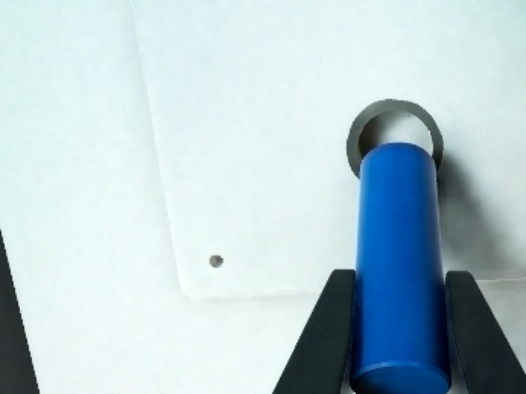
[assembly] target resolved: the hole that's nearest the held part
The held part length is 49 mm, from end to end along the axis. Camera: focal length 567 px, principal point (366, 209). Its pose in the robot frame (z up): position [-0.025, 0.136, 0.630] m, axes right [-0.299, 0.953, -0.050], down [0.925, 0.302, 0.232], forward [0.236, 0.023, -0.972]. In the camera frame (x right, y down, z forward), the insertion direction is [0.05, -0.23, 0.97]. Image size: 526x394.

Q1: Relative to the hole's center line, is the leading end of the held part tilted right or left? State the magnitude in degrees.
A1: 1° left

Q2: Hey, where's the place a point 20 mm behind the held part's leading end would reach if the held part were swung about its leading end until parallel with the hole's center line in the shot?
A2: (398, 186)

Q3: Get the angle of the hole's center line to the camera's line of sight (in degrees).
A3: 7

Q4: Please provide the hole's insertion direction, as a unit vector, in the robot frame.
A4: [0.00, 0.00, -1.00]

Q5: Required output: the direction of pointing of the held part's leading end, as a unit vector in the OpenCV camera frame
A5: [0.03, -0.74, 0.67]

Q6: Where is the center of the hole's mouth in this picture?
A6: (394, 148)

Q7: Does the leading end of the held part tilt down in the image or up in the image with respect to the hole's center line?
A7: Up

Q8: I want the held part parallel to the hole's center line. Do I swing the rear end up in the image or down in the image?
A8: Up

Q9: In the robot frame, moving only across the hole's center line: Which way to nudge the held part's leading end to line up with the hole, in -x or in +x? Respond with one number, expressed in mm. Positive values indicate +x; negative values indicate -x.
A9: -3.0

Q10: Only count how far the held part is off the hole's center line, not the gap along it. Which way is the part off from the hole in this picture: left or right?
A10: right

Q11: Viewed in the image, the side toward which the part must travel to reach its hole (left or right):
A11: Left

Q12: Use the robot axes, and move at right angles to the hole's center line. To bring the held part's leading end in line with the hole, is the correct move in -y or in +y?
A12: -y

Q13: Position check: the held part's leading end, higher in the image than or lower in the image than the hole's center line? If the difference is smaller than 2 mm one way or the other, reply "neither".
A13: Lower

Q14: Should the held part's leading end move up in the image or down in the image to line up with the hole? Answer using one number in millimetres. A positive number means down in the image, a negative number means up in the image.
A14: -3.3

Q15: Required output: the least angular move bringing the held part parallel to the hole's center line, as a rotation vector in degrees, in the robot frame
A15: [11, -33, 0]

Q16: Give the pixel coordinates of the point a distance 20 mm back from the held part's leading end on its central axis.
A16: (398, 241)

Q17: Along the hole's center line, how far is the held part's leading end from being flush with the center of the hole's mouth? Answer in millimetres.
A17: Hard to tell when looking along the axis: about 0 to 13 mm. A look from the side would settle it.

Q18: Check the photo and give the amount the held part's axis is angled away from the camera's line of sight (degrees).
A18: 44

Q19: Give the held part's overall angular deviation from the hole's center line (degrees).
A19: 35
